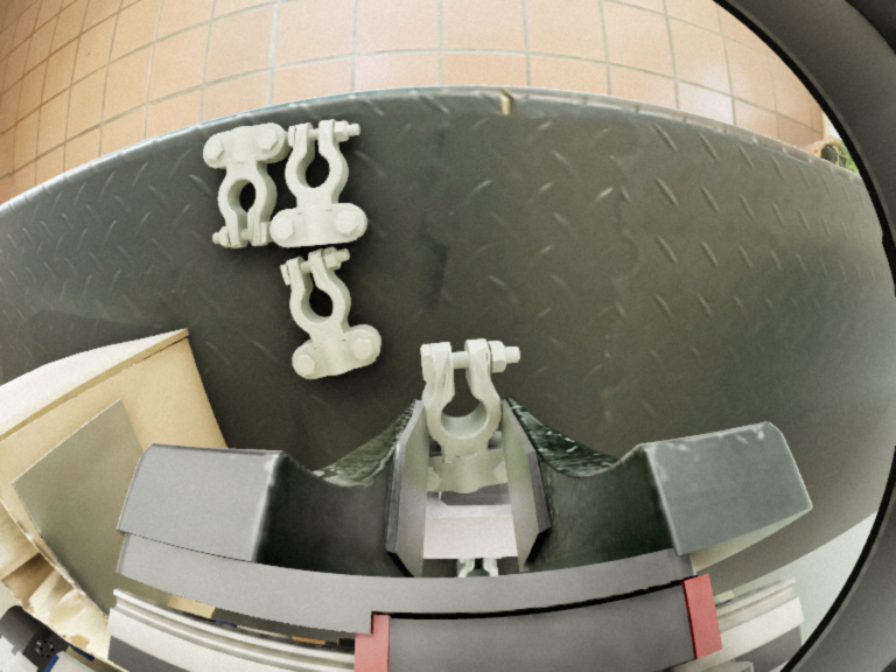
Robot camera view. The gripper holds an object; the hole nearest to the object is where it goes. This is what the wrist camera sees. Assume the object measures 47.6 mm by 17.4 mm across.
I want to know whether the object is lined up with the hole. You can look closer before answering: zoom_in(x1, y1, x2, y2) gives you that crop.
zoom_in(340, 310, 610, 580)
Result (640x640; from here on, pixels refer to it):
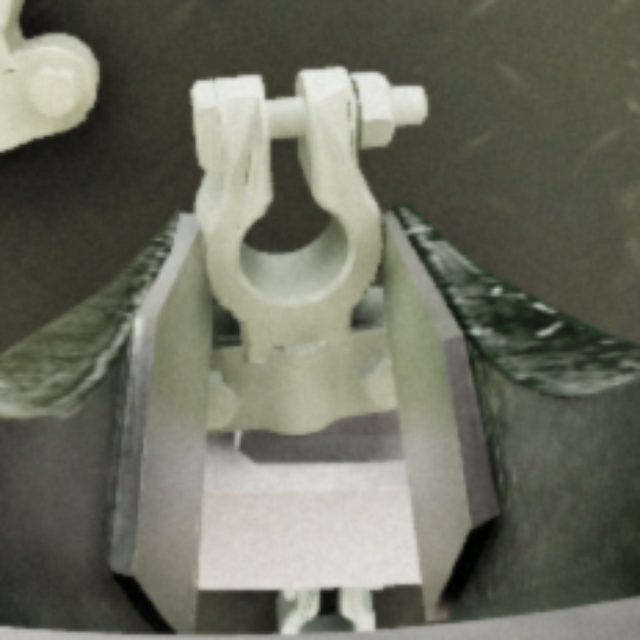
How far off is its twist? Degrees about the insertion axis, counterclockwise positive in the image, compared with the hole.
+6.0
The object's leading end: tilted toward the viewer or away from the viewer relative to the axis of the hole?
Toward
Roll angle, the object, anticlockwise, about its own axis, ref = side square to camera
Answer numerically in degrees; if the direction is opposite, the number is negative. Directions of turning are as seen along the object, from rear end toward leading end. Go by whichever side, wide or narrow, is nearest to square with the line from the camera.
7.5
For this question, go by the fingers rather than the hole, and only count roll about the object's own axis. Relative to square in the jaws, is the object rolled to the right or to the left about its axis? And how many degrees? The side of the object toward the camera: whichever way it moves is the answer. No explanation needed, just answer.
Right, 7.5°
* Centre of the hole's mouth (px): (369, 421)
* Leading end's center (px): (295, 405)
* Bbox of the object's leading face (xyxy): [185, 363, 408, 437]
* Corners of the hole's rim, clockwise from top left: (235, 384), (489, 377), (508, 454), (235, 464)
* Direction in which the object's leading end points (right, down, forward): [0.05, 0.94, 0.34]
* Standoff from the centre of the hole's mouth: 4.7 mm
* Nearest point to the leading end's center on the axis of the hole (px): (372, 405)
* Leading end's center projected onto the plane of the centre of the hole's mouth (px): (294, 420)
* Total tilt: 11.7°
